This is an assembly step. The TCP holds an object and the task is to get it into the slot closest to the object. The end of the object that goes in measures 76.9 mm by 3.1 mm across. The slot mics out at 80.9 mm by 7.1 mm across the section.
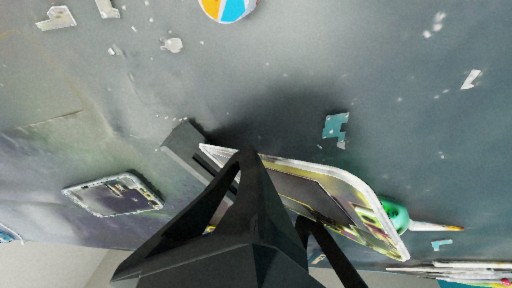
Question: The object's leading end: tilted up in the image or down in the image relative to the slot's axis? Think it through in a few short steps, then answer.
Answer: Leading end at [221, 166]
50 mm back along its center line: [246, 176]
If it were straight, that would be at [252, 166]
The difference has a component of 10.2 px down in the image
At about 1.14 px/mm, that's 10.2 / 1.14 = 8.9 mm
Its tail end leans asin(8.9 / 50) = 10° that way, so its leading end points up in the image
=> Up

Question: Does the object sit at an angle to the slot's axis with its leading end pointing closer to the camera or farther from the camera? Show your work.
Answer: Leading end at [221, 166]
50 mm back along its center line: [246, 176]
If it were straight, that would be at [252, 166]
The difference has a component of 5.1 px closer to the camera
At about 0.86 px/mm, that's 5.1 / 0.86 = 5.9 mm
Its tail end leans asin(5.9 / 50) = 7° that way, so its leading end points farther from the camera
=> Farther

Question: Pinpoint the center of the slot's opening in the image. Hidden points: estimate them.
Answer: [220, 178]

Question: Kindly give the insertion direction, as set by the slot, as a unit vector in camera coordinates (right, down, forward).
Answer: [-0.67, 0.09, 0.73]

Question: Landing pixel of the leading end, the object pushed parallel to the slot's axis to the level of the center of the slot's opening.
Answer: [220, 166]
